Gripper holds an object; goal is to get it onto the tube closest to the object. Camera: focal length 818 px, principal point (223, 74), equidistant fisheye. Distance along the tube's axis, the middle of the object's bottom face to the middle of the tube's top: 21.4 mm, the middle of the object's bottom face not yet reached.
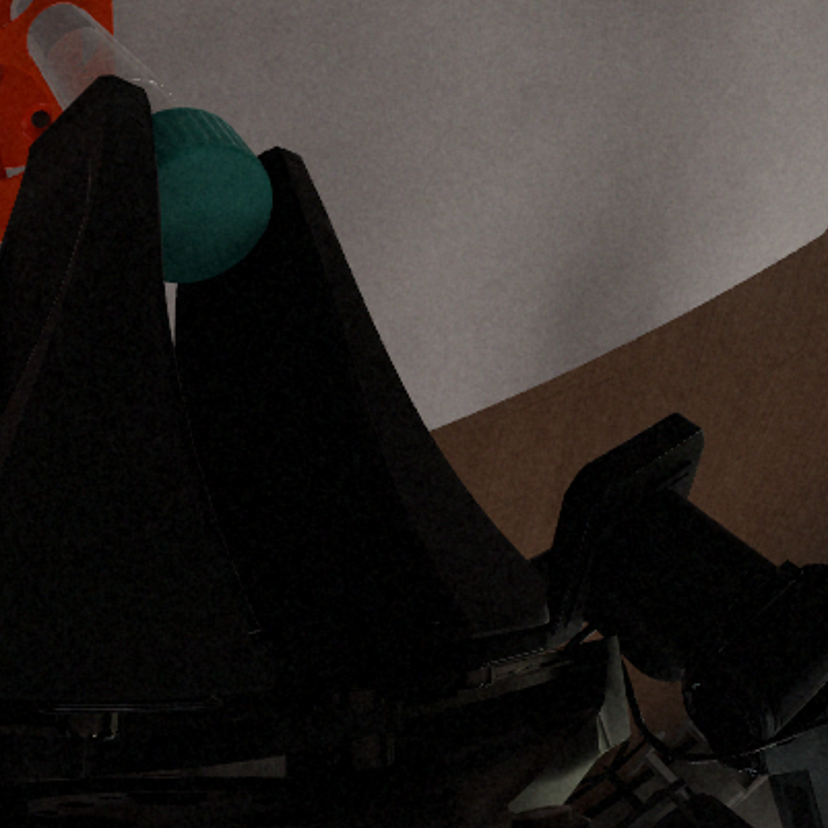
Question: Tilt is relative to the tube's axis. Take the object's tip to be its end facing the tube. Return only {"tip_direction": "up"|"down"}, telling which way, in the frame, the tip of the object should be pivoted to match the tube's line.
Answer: {"tip_direction": "down"}

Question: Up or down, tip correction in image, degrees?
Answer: Down 7°

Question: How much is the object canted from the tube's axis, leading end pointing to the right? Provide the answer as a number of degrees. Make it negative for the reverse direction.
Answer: -1

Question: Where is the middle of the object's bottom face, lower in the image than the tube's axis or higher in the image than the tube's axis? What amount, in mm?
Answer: lower, 0.4 mm
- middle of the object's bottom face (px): (172, 178)
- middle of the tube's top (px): (132, 124)
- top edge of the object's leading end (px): (173, 106)
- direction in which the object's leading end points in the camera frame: [-0.37, -0.38, 0.85]
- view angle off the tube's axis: 24°
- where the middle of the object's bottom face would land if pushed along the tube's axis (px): (132, 127)
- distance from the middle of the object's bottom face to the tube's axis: 0.4 mm
